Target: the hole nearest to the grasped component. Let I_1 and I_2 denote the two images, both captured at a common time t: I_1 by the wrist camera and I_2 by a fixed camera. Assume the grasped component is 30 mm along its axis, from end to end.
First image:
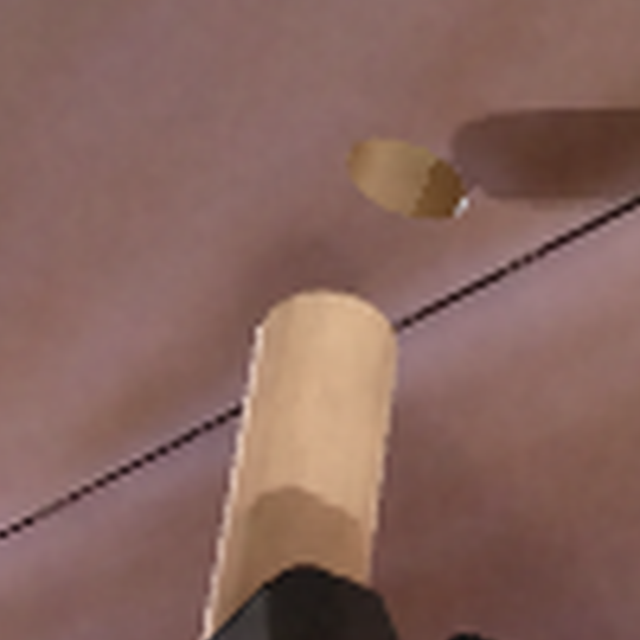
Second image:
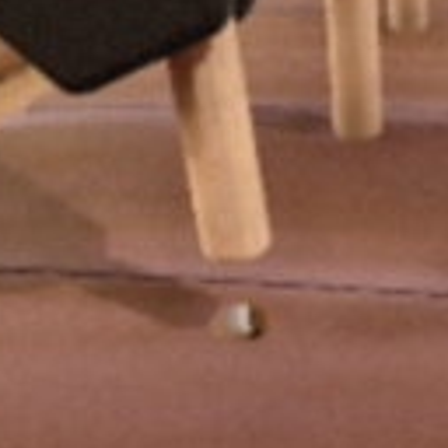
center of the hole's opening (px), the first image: [406, 179]
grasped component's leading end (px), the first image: [331, 322]
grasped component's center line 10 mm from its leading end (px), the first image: [295, 548]
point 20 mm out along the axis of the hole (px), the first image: [224, 596]
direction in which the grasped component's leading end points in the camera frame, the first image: [0.10, -0.77, 0.63]
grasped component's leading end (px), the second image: [238, 252]
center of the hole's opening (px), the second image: [240, 323]
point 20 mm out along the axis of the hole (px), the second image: [215, 109]
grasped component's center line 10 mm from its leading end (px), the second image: [217, 134]
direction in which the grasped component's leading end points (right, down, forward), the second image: [0.17, 0.89, 0.41]
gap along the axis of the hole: 7.4 mm
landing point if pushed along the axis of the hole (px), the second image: [246, 325]
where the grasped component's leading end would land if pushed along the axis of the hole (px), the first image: [393, 180]

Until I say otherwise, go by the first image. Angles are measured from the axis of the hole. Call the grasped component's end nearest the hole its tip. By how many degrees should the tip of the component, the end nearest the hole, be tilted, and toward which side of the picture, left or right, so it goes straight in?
13° to the right

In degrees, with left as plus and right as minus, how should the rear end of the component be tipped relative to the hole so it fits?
+13°

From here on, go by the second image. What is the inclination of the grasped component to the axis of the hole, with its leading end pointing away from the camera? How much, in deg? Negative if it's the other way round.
-13

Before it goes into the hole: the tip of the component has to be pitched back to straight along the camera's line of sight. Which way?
Away from the lens

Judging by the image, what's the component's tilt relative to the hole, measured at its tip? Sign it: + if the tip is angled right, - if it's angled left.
4°

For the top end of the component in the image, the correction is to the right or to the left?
right
